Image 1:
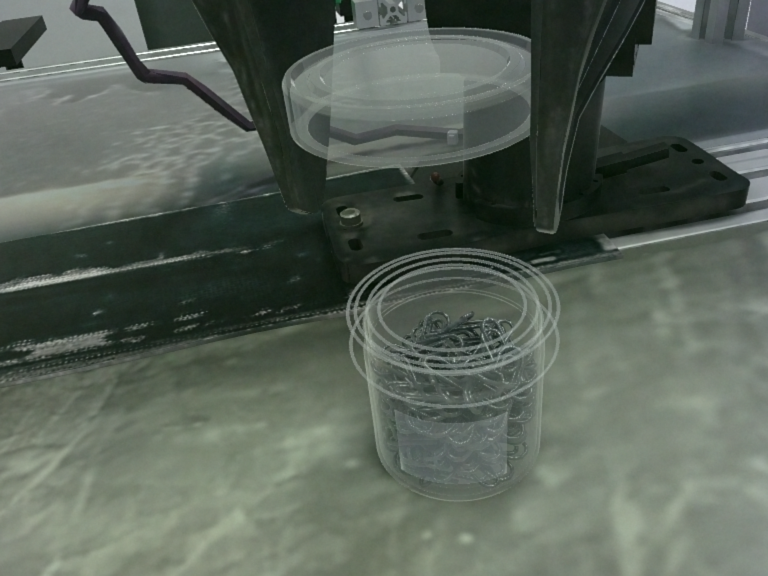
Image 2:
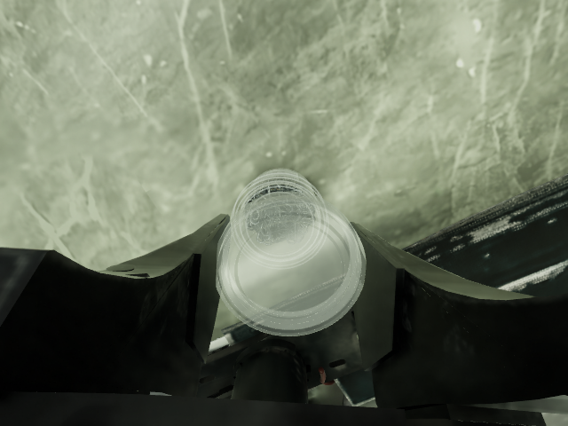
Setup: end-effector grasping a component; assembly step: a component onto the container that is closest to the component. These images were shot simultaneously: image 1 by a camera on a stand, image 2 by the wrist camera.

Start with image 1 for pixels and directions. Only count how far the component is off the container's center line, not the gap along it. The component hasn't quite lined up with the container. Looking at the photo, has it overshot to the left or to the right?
It has overshot to the left.
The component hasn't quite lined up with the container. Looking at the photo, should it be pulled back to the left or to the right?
It should be pulled back to the right.
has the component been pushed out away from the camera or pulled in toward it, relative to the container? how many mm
pulled in toward the camera, 4 mm
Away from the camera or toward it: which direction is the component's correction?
Away from the camera.
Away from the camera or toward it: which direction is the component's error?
Toward the camera.
